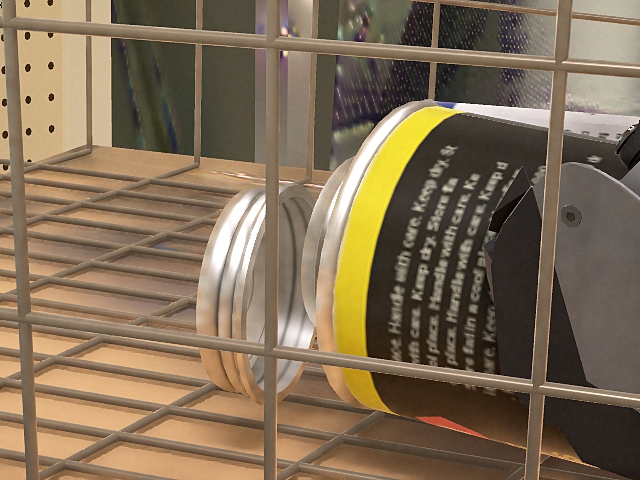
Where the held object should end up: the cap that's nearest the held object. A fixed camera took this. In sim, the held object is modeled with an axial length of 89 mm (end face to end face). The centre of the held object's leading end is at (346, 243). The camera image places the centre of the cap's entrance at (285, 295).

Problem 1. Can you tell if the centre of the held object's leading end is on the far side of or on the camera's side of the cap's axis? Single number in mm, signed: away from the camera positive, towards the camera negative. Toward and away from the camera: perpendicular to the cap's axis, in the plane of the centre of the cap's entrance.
7.9
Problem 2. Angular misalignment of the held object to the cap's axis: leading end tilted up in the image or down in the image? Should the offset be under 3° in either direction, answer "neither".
Up
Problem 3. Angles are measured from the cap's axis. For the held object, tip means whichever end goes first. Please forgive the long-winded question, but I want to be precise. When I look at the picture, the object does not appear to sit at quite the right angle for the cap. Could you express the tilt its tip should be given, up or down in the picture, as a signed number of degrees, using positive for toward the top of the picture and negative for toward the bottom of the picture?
-5.0°
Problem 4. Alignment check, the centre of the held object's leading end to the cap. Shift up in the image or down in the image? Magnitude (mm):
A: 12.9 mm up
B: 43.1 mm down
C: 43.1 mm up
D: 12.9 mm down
D
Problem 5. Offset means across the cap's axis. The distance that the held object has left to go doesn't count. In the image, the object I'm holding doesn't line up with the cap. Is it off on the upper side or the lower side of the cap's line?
upper
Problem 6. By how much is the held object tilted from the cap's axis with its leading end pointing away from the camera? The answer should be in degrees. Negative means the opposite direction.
6.9
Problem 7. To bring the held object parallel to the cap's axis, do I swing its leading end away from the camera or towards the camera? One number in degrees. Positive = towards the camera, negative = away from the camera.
6.9
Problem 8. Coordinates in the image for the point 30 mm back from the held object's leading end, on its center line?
(469, 272)
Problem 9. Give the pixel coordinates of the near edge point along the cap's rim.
(248, 291)
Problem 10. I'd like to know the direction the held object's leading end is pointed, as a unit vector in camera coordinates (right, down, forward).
[-0.87, -0.20, 0.46]
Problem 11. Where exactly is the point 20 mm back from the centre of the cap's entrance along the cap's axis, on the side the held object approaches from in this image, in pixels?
(371, 307)
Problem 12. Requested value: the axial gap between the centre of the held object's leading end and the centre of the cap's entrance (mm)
9.7 mm
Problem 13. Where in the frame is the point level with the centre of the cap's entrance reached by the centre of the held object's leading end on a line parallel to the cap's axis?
(305, 238)
